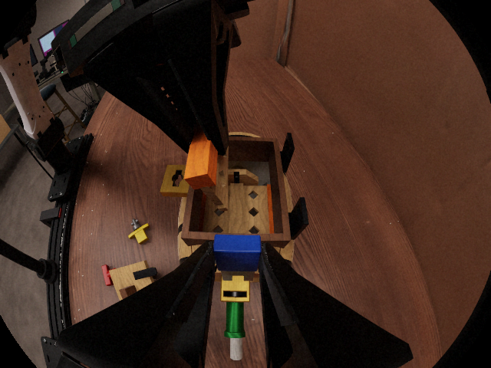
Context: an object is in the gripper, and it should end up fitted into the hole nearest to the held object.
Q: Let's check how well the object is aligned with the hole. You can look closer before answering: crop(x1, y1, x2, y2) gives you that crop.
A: crop(180, 220, 280, 320)
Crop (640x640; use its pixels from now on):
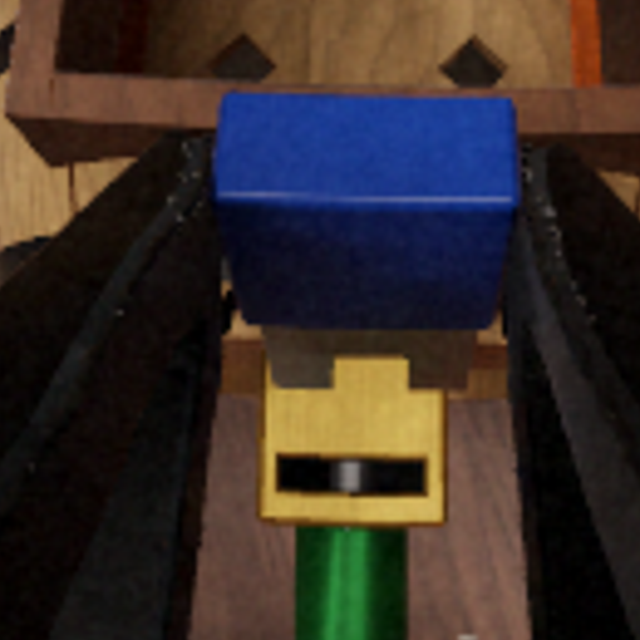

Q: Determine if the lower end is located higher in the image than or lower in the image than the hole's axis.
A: higher

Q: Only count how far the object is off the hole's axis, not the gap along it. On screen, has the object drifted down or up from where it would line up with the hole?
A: Up

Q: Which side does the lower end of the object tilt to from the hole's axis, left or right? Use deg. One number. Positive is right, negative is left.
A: 1

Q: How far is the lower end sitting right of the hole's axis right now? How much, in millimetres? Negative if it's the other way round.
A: 1.9

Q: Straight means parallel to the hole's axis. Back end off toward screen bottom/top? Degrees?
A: Toward screen top, 15°

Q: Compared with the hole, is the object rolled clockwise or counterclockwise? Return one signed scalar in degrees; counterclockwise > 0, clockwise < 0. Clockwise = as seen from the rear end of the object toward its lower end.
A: 0

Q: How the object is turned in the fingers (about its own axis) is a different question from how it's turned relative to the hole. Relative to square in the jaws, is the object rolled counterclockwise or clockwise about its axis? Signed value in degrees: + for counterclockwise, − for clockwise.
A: 1
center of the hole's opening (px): [352, 475]
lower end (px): [370, 382]
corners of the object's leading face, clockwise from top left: [281, 367], [460, 370], [460, 396], [279, 392]
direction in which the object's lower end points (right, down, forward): [-0.03, 0.74, 0.67]

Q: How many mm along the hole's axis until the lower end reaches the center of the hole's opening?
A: Can't tell exactly from nearly end-on: about 37 to 57 mm. A look from the side would settle it.
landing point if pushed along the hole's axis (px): [366, 412]
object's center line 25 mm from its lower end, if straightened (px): [374, 359]
